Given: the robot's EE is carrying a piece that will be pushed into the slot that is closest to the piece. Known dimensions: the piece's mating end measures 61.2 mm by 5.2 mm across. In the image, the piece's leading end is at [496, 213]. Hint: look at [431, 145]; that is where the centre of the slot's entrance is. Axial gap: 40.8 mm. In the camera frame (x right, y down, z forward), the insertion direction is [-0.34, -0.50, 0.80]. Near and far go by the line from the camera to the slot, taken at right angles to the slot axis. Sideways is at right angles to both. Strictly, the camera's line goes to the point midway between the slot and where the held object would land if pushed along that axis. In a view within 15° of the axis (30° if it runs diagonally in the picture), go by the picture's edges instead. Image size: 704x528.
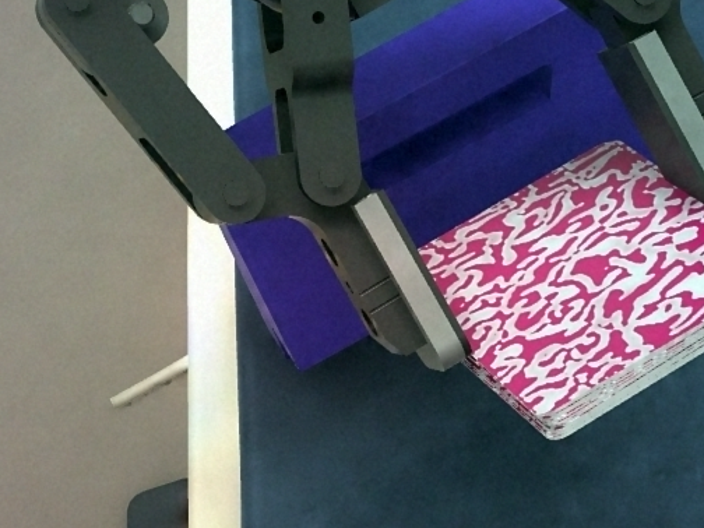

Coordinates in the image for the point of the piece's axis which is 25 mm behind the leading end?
[543, 248]
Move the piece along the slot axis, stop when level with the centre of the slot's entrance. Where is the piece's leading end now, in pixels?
[427, 128]
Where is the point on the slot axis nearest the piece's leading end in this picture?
[499, 231]
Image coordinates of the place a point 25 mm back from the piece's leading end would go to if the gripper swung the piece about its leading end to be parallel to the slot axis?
[542, 271]
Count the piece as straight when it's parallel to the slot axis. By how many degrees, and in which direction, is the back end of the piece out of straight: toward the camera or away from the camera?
9.5°, toward the camera
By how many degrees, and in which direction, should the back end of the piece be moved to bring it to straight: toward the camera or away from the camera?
9.5°, away from the camera
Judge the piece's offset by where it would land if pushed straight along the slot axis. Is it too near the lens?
Yes
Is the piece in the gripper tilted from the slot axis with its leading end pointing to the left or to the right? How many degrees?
7.0 degrees left
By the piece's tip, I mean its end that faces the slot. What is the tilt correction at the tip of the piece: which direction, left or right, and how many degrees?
Right, 7.0°
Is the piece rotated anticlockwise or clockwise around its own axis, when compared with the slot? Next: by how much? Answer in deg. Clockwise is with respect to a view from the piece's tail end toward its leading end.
0.4 degrees clockwise
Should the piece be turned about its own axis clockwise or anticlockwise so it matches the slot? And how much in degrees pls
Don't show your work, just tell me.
0.4 degrees anticlockwise
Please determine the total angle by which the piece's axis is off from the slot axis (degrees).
11.8
